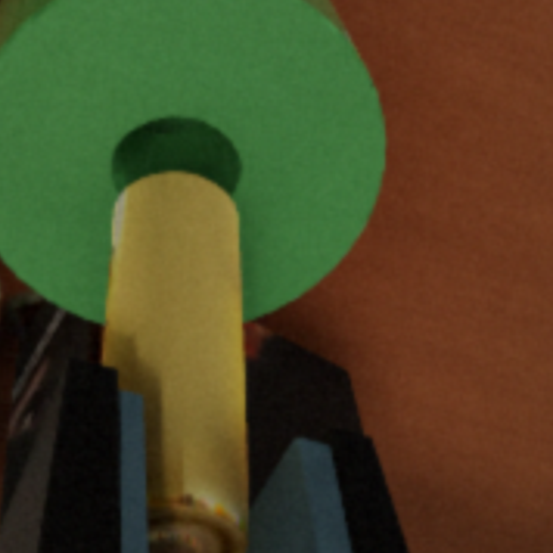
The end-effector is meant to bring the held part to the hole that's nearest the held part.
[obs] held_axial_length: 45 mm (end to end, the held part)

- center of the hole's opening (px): [176, 168]
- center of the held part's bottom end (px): [176, 212]
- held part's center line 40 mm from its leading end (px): [168, 503]
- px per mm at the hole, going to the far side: 6.6
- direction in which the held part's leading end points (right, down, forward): [0.05, -0.81, 0.59]
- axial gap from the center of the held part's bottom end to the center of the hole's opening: 17.6 mm
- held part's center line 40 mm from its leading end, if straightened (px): [199, 454]
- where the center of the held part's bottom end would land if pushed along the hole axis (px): [169, 143]
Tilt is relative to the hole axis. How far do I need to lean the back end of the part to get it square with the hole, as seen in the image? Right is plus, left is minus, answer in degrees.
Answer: 5°
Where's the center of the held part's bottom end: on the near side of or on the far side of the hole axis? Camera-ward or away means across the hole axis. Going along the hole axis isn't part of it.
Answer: near side
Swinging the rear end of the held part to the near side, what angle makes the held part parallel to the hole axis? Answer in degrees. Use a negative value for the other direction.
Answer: 9
